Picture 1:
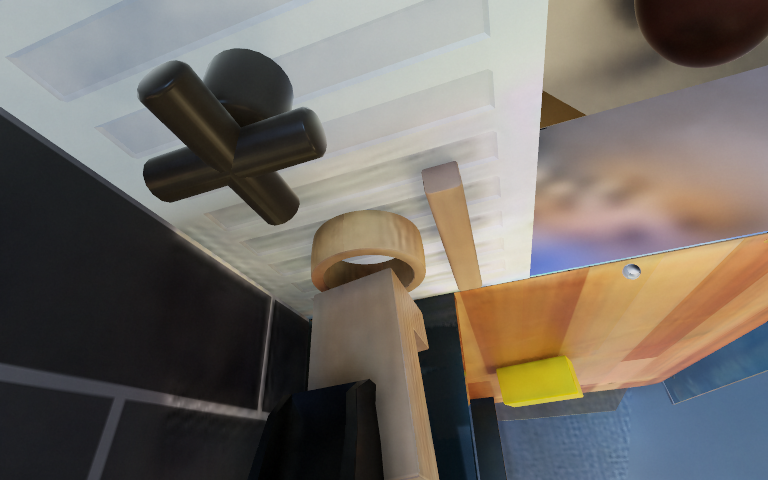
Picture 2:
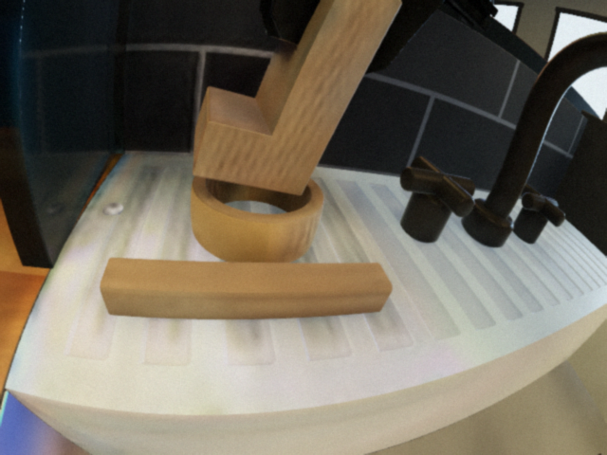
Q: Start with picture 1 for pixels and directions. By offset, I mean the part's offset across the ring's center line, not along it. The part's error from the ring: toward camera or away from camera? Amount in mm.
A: Away from camera, 5.7 mm.
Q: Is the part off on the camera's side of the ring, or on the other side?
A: the other side
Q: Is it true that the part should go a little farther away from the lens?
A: No
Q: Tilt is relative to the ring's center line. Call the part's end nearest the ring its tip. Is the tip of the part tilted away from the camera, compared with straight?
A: Yes
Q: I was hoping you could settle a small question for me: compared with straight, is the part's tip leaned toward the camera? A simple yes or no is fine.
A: No
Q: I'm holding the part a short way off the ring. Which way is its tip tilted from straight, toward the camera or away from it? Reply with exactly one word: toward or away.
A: away
